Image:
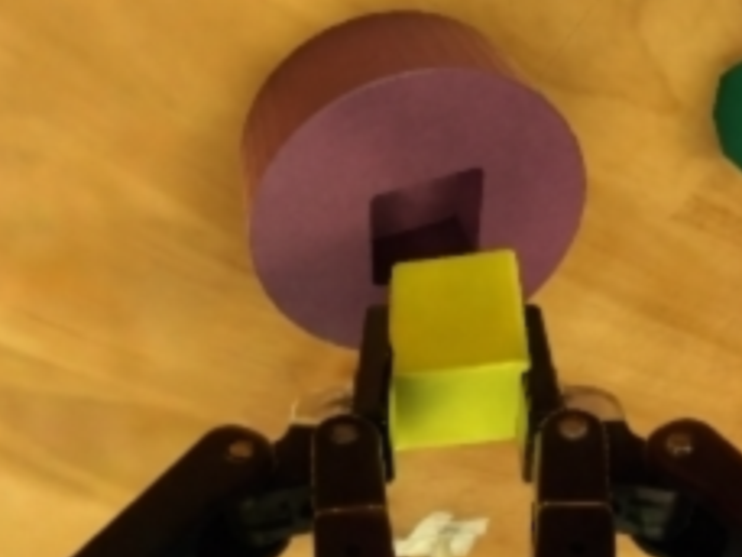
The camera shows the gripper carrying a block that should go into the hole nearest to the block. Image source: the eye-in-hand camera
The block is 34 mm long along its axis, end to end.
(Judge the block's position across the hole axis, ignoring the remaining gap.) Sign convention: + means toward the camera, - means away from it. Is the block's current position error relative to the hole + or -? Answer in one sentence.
The error is -.
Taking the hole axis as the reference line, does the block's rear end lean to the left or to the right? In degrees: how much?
16 deg left
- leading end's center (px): (452, 297)
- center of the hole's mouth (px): (426, 229)
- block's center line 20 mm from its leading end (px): (454, 359)
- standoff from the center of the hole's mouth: 22.7 mm
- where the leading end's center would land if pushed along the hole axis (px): (427, 242)
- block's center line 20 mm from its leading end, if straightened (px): (478, 354)
